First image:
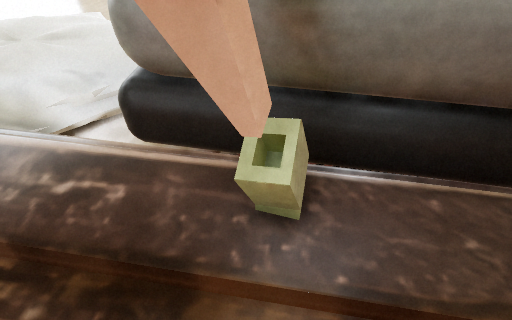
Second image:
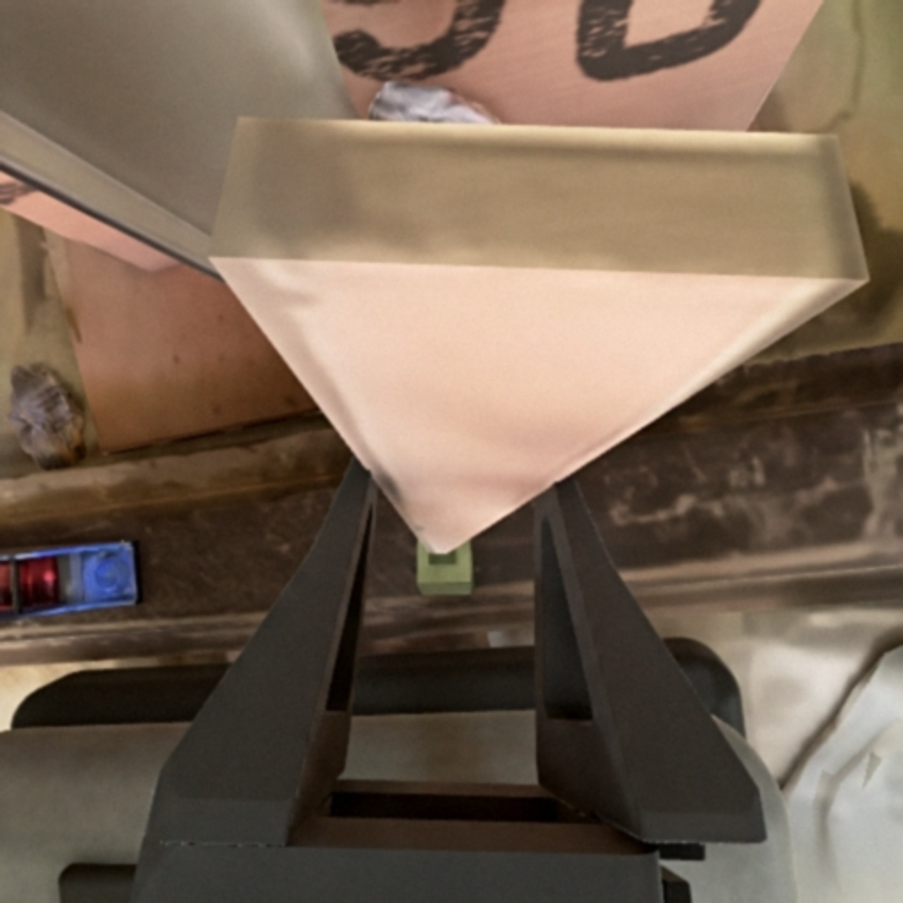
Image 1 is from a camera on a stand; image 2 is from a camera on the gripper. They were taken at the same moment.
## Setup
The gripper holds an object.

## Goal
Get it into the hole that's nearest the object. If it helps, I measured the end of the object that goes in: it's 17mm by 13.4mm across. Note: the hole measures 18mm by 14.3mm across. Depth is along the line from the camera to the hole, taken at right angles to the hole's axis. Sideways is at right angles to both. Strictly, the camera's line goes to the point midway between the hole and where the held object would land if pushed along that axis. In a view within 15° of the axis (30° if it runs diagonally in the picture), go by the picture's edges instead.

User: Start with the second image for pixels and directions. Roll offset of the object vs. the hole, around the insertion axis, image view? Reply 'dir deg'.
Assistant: cw 3
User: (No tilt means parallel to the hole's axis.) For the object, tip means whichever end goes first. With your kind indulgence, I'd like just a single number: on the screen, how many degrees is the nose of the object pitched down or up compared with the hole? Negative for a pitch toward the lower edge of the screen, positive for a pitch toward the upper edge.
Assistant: +5°
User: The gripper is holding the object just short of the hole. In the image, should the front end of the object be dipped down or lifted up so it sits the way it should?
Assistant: down
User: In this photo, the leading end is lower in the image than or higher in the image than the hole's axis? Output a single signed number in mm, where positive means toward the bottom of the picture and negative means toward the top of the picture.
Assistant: 0
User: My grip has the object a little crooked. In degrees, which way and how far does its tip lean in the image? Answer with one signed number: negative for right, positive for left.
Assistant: 5°
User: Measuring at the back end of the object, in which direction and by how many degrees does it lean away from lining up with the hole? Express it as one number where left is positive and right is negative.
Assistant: -5°
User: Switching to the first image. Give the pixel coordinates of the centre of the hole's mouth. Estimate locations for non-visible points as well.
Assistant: x=269, y=149
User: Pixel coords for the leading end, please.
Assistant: x=257, y=120
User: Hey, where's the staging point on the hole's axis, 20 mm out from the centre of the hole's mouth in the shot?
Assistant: x=259, y=129
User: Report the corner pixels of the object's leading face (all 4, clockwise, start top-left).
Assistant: x=253, y=103, x=272, y=104, x=261, y=137, x=241, y=136
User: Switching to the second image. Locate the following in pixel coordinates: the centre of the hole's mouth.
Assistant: x=442, y=547
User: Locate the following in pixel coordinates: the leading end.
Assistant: x=438, y=535
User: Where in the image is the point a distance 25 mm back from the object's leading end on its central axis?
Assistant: x=440, y=526
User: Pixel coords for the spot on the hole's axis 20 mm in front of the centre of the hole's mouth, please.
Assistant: x=440, y=538
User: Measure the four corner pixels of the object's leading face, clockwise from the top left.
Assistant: x=430, y=517, x=448, y=518, x=446, y=553, x=428, y=552
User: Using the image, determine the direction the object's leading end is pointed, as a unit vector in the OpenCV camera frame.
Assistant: [-0.06, 0.30, 0.95]
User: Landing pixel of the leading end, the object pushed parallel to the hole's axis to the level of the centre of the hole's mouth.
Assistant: x=440, y=547
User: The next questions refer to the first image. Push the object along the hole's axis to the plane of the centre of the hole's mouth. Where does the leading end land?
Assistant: x=270, y=149
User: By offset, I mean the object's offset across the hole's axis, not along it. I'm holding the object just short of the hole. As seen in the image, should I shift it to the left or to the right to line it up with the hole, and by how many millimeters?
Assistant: To the left, 1 mm
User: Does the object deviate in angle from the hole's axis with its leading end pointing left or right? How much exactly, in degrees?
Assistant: 1° right
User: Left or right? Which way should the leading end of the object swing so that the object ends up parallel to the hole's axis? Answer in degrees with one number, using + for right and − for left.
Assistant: -1
